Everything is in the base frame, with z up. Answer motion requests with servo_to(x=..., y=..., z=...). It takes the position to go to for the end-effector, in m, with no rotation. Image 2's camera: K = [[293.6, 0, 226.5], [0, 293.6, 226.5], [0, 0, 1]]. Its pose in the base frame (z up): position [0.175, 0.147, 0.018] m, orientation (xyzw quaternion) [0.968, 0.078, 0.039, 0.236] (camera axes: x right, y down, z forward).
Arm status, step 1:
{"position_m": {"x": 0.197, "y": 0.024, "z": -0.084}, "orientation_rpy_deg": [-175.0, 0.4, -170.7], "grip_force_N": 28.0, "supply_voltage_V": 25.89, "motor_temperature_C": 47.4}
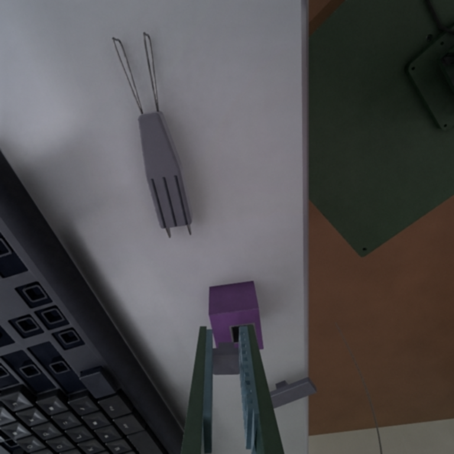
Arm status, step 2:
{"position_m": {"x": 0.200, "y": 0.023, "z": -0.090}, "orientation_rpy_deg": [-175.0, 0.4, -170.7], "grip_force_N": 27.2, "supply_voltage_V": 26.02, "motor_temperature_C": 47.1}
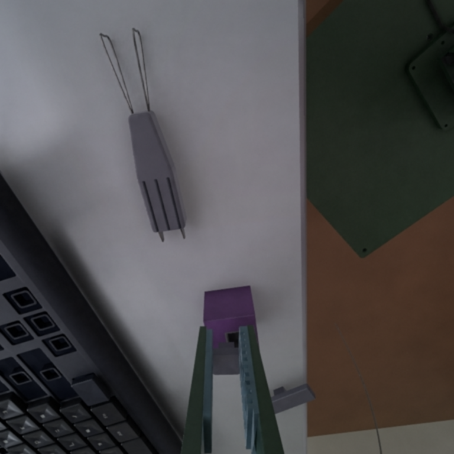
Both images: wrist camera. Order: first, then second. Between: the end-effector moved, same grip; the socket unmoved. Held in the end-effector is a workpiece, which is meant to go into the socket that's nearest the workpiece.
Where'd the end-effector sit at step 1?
{"x": 0.197, "y": 0.024, "z": -0.084}
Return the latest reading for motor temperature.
47.1 C
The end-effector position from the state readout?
{"x": 0.200, "y": 0.023, "z": -0.090}
